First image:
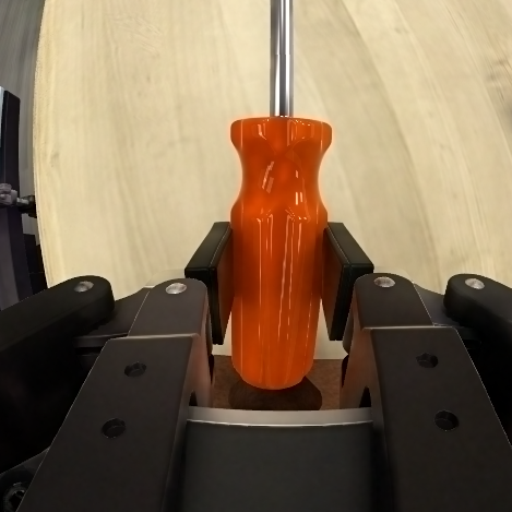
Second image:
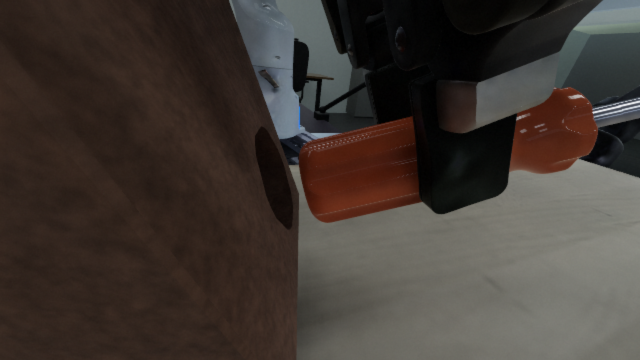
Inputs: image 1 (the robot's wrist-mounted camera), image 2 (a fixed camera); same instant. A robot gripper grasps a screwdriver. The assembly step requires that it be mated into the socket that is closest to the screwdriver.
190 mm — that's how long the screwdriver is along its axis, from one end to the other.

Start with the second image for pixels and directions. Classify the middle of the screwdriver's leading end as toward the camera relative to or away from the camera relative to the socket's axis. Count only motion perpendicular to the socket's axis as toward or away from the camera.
away

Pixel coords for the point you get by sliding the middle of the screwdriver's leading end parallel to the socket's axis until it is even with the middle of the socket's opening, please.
(283, 190)

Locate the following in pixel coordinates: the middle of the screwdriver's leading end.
(305, 185)

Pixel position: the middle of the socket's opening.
(277, 177)

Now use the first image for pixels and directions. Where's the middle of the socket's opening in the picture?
(275, 397)

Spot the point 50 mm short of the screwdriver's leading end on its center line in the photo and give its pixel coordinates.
(278, 239)

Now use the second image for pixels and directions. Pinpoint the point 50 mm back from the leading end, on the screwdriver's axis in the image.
(446, 152)

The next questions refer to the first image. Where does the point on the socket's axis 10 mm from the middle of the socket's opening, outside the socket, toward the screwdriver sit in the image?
(277, 377)

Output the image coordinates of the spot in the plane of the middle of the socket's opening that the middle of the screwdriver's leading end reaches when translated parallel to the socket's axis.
(270, 385)

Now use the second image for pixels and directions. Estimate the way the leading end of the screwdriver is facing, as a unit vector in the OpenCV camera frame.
[-0.97, 0.23, 0.03]

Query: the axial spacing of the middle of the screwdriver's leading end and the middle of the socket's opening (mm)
7.9 mm

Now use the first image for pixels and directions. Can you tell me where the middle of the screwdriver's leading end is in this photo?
(271, 370)

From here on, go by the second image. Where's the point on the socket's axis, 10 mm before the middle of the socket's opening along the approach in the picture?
(306, 170)

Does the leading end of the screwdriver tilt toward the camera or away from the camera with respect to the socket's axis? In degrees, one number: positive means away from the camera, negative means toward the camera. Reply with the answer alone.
-1

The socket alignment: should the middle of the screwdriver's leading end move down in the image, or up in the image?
up

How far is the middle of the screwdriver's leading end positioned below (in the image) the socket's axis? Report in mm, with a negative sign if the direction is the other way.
4.9

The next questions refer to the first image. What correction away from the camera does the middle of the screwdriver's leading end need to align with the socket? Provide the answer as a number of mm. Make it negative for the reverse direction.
-6.4

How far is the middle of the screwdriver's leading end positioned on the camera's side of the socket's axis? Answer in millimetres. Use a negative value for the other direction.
-6.4

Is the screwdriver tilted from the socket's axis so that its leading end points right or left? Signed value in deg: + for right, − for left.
0

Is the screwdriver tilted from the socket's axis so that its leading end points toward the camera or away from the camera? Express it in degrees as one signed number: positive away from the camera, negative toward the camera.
-2
